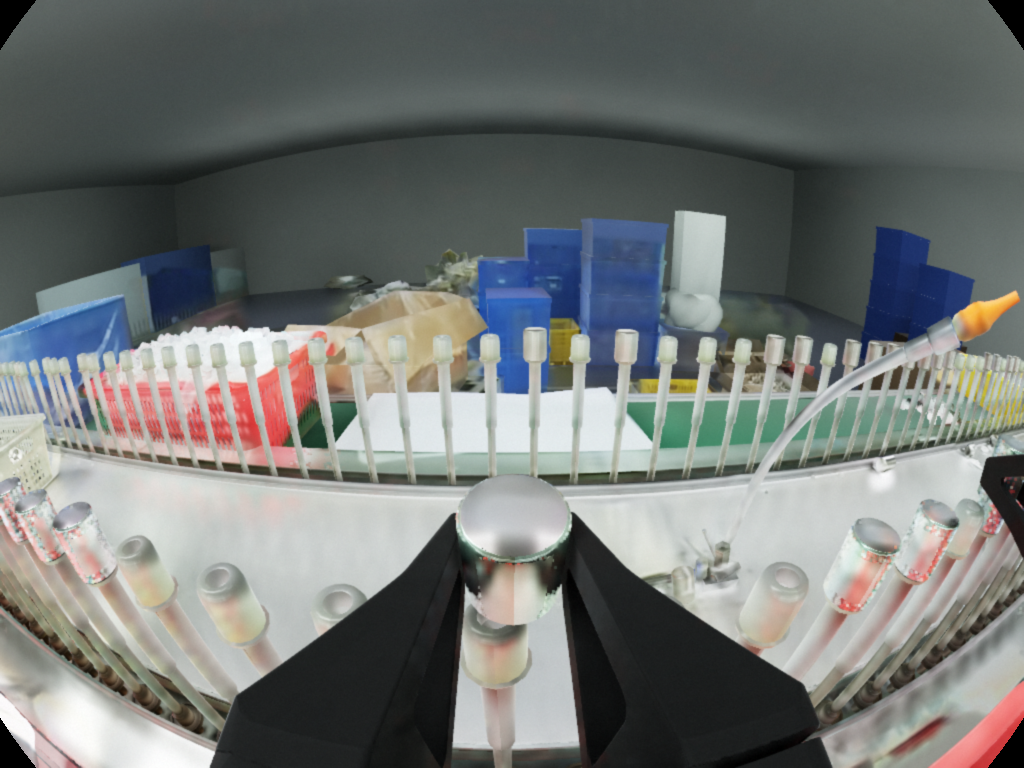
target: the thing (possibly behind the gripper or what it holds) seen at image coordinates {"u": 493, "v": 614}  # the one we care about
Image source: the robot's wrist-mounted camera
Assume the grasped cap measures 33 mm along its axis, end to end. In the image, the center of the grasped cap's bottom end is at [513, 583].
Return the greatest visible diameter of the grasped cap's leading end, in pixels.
93

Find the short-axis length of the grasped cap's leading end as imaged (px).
78

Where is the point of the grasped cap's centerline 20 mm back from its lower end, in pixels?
[513, 543]

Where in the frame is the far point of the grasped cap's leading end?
[511, 546]

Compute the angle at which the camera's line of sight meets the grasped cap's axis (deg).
29

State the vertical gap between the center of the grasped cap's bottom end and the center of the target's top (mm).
15.5

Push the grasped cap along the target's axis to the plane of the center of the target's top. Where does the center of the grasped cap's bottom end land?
[512, 616]

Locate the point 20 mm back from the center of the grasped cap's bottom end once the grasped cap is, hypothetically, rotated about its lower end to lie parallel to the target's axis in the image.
[513, 531]

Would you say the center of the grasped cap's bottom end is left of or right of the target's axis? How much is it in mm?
5.7 mm right

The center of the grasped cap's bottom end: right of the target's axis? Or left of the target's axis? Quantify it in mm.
5.7 mm right

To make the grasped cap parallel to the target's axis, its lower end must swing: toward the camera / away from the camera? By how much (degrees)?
12° toward

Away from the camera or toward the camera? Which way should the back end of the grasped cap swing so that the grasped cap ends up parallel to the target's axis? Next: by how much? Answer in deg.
12° away

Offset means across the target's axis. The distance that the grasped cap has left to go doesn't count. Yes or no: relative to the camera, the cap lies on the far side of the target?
No
